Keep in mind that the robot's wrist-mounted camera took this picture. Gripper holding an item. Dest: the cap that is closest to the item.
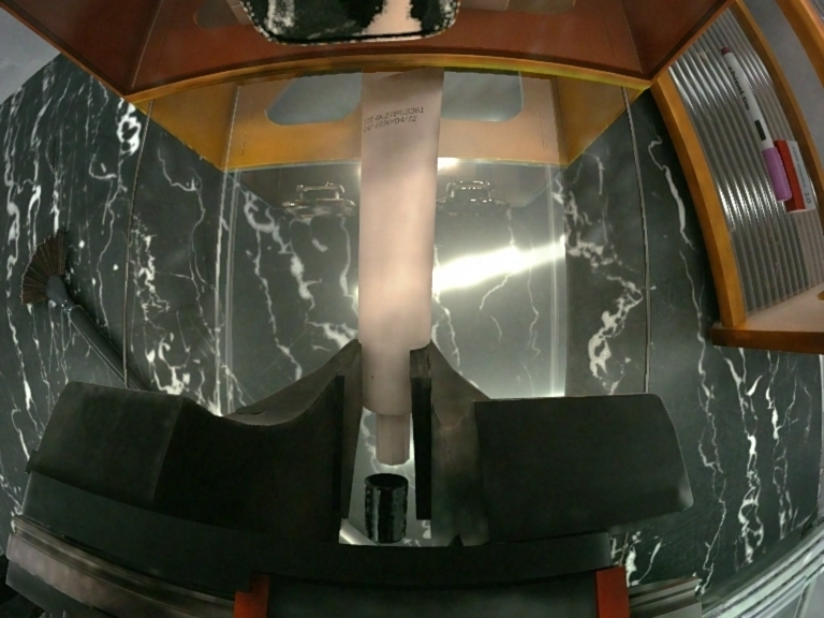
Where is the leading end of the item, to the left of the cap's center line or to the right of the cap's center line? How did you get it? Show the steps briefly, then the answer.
Leading end at (392, 458), cap at (386, 480)
Gap along the axis ≈ 8.9 mm
Pushed straight in, it lands at (392, 478)
Its miss has a component of 5.7 px to the right
Scale that way ≈ 2.55 px/mm
Offset = 5.7 / 2.55 = 2.2 mm
So: right
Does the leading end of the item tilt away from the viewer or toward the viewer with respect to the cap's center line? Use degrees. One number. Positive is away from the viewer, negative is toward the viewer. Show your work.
If it were straight, the item would be seen about 71° from end-on
It's seen about 62° from end-on
Its rear end leans 71 - 62 = 9° toward the viewer, so its leading end points away from the viewer
So: 9
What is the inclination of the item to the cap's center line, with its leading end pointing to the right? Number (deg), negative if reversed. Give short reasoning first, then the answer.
Leading end at (392, 458)
50 mm back along its center line: (394, 332)
If it were straight, that would be at (396, 330)
The difference has a component of 2.1 px to the left
At about 2.71 px/mm, that's 2.1 / 2.71 = 0.8 mm
Its rear end leans asin(0.8 / 50) = 1° that way, so its leading end points to the right
So: 1
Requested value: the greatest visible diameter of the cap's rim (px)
37 px
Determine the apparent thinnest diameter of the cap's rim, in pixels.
13 px
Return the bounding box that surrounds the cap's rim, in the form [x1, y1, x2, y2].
[368, 473, 404, 487]
